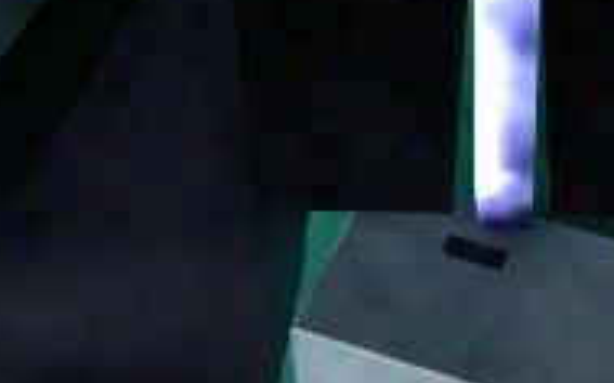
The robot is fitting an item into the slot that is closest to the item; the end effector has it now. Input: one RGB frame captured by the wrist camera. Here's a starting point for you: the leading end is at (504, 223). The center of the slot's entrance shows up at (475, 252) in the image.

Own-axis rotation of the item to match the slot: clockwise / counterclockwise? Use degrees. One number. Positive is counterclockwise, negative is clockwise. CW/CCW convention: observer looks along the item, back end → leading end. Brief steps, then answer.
Across its leading end, its midline runs from (477, 222) to (532, 224)
Matched to the slot, that would run from (478, 216) to (530, 230)
So it's rolled about 16° counterclockwise
=> -16
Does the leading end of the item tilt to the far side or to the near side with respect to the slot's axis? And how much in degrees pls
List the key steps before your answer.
Leading end at (504, 223)
30 mm back along its center line: (506, 42)
If it were straight, that would be at (513, 43)
The difference has a component of 0.3 px to the far side
At about 6.64 px/mm, that's 0.3 / 6.64 = 0.0 mm
Its back end leans asin(0.0 / 30) = 0° that way
=> 0 degrees
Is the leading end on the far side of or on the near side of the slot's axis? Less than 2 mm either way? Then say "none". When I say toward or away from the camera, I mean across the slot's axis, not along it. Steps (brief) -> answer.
Leading end at (504, 223), slot at (475, 252)
Gap along the axis ≈ 0.6 mm
Pushed straight in, it lands at (504, 226)
Its miss has a component of 26.7 px to the far side
Scale that way ≈ 6.96 px/mm
Offset = 26.7 / 6.96 = 3.8 mm
=> far side
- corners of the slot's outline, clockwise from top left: (449, 234), (508, 251), (501, 270), (441, 253)
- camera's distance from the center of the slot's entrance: 15.5 cm
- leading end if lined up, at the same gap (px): (475, 249)
